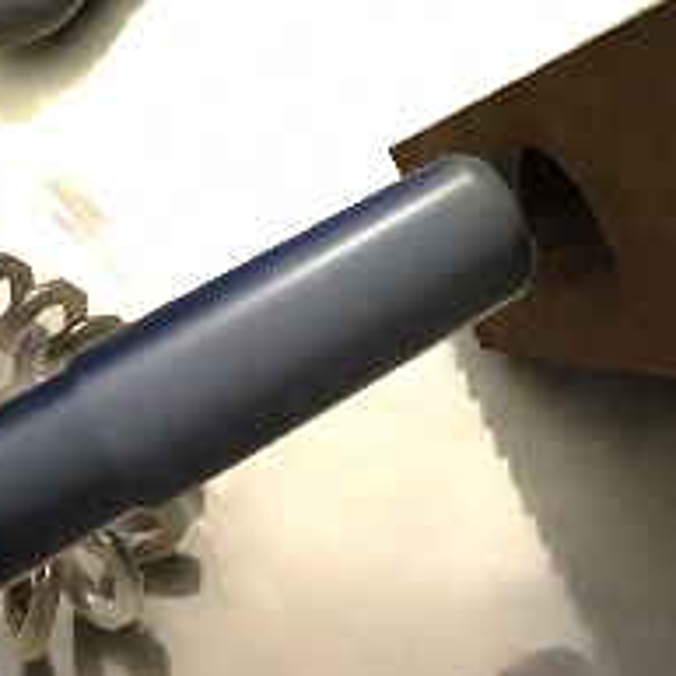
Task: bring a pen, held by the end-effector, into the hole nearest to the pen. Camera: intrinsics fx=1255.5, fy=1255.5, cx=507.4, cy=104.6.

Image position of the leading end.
(506, 211)
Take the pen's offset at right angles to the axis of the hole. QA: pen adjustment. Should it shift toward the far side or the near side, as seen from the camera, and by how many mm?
Near side, 3.9 mm
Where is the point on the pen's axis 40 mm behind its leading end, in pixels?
(45, 471)
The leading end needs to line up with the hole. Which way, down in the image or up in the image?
Down
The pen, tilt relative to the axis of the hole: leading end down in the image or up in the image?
Up
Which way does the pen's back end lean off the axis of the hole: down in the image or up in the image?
Down
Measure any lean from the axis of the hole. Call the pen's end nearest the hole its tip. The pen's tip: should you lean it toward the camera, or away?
away
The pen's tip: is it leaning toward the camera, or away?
toward
